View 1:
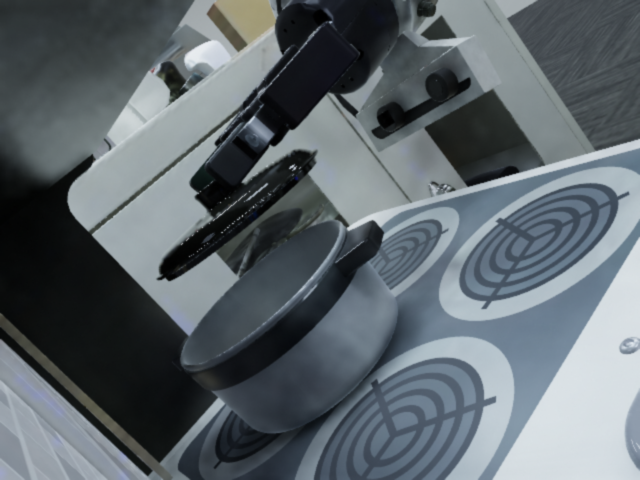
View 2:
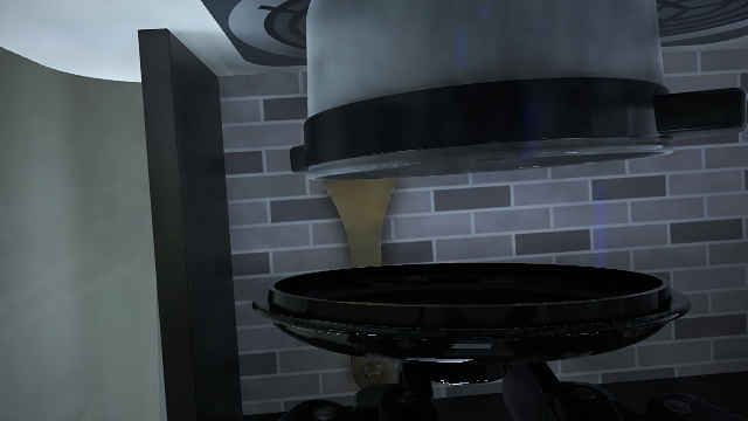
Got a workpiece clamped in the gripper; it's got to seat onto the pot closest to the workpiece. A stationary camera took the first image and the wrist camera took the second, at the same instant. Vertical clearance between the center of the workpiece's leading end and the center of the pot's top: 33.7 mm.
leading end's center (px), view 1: (242, 219)
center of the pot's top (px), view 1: (259, 288)
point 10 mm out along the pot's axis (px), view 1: (248, 276)
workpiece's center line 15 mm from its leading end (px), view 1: (226, 199)
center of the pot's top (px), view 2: (478, 168)
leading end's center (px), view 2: (457, 277)
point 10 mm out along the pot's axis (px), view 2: (480, 196)
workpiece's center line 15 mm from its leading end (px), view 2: (459, 326)
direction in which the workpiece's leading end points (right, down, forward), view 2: [-0.03, -1.00, 0.02]
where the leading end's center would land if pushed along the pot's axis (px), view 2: (451, 167)
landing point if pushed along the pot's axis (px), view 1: (278, 259)
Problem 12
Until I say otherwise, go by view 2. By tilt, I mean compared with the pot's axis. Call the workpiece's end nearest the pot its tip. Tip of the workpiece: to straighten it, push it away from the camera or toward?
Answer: Toward
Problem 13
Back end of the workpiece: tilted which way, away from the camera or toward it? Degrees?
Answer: Toward the camera, 4°
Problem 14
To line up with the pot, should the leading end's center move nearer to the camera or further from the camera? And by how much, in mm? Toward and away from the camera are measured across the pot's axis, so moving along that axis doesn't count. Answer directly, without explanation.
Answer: 29.5 mm further
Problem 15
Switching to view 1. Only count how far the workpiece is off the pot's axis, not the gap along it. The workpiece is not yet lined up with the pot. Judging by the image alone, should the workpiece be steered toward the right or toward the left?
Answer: Toward the left
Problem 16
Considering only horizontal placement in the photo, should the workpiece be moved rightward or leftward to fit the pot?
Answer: It should be moved leftward.
